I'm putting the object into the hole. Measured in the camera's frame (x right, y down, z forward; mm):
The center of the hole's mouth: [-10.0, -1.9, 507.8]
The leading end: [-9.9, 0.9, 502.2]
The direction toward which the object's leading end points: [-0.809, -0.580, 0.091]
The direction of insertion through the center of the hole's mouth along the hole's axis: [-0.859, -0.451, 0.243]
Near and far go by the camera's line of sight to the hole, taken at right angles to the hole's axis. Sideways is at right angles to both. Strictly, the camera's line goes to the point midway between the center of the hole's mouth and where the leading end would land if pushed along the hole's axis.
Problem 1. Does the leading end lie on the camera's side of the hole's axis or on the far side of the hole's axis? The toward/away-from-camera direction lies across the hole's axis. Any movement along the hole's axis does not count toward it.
Camera's side
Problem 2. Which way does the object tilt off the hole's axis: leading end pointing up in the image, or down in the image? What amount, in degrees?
8 degrees up
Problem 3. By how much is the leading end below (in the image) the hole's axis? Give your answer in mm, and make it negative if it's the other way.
2.5
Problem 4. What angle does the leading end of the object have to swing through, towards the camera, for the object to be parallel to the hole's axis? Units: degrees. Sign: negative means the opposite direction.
-9
